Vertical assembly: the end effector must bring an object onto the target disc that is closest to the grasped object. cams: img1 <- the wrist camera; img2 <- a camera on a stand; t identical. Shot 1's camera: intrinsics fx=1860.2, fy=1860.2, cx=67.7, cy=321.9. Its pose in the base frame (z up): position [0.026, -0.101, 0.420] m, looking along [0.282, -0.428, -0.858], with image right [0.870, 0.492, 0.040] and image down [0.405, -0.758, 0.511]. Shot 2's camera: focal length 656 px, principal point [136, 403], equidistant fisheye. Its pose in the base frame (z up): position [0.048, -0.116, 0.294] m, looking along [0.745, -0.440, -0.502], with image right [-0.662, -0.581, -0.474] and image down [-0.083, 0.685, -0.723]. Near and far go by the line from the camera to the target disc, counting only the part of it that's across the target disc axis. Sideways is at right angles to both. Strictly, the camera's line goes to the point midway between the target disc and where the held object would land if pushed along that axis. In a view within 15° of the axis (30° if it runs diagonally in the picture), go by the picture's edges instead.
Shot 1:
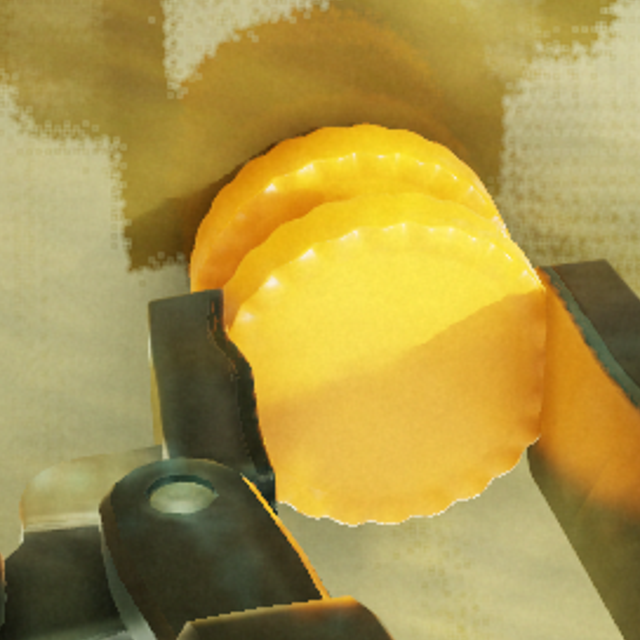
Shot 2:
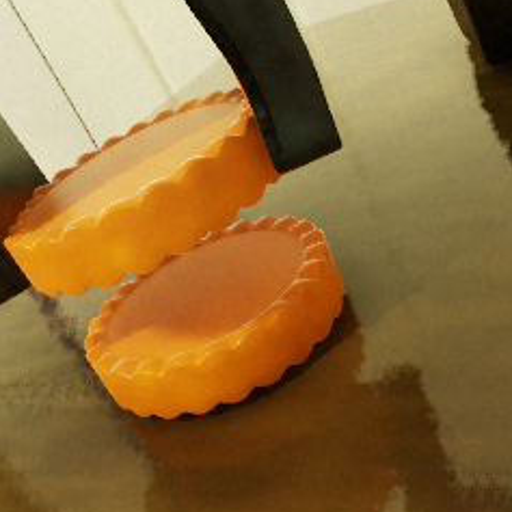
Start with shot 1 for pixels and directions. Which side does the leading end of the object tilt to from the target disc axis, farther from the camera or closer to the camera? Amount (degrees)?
1 degree farther
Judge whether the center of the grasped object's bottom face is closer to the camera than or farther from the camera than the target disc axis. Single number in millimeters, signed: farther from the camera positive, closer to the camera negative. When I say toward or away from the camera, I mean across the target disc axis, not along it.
-2
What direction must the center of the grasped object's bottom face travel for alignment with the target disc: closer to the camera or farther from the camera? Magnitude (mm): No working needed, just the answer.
2 mm farther
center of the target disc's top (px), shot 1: [357, 299]
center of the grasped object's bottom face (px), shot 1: [374, 344]
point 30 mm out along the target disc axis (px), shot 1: [418, 476]
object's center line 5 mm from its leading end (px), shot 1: [384, 372]
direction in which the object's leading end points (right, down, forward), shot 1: [-0.05, -0.49, 0.87]
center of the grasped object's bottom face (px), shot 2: [157, 209]
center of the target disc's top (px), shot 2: [198, 284]
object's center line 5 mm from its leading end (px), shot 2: [134, 171]
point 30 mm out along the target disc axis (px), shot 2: [71, 59]
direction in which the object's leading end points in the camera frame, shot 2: [0.49, 0.71, 0.51]
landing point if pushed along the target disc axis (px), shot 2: [201, 289]
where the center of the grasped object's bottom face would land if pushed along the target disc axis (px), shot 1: [353, 285]
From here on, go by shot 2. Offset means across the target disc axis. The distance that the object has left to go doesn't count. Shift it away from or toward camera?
Away
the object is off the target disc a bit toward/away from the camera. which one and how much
toward, 2 mm
